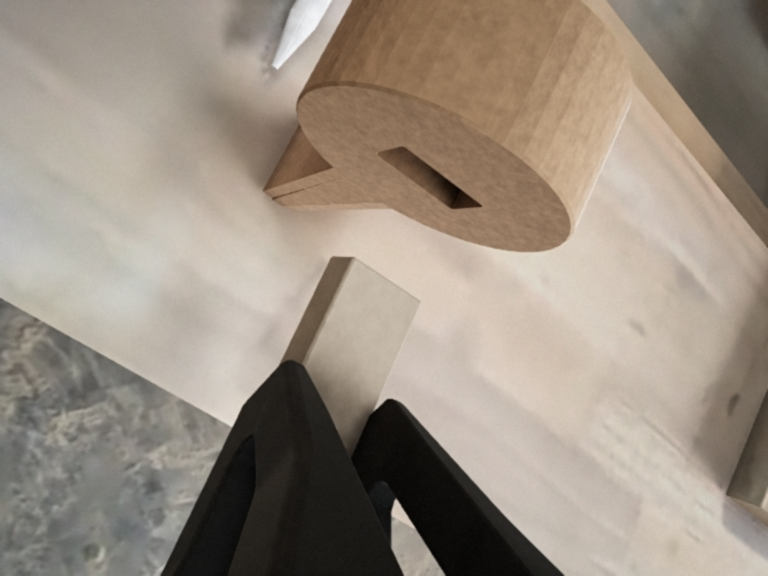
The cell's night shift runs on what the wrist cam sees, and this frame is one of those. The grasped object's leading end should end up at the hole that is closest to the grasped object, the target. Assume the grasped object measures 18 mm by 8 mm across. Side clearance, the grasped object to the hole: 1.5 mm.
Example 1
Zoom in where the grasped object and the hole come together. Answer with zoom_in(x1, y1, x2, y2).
zoom_in(220, 130, 580, 490)
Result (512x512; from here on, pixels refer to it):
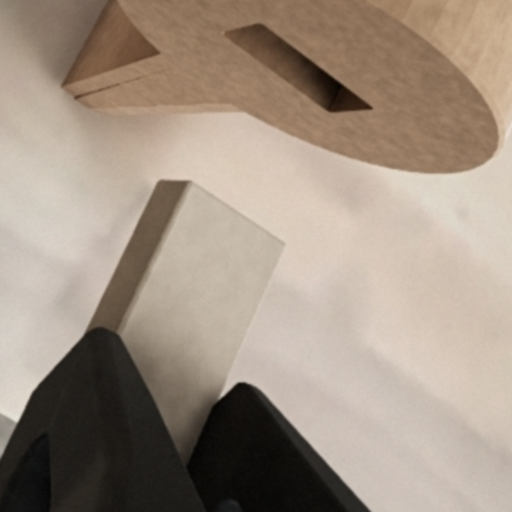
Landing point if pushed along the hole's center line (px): (294, 70)
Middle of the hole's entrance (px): (297, 70)
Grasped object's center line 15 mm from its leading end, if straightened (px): (173, 312)
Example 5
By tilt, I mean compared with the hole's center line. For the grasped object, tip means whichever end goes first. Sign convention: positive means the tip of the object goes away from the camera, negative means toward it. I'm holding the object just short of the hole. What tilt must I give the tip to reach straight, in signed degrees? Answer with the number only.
-3
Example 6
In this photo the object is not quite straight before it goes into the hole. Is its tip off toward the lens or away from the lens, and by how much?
Away from the lens, 3°
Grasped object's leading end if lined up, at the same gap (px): (227, 212)
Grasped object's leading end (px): (224, 211)
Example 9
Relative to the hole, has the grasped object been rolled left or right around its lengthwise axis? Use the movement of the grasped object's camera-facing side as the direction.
Right
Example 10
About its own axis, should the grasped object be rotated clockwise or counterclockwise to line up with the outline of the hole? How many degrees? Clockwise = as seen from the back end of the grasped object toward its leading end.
Counterclockwise, 6°
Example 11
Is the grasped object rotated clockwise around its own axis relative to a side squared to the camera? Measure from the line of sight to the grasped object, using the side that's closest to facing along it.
Yes
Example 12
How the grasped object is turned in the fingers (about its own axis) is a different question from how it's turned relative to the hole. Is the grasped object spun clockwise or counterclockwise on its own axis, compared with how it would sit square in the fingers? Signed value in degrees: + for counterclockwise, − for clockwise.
-7
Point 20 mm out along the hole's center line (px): (233, 199)
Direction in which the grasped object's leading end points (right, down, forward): [0.40, -0.89, 0.23]
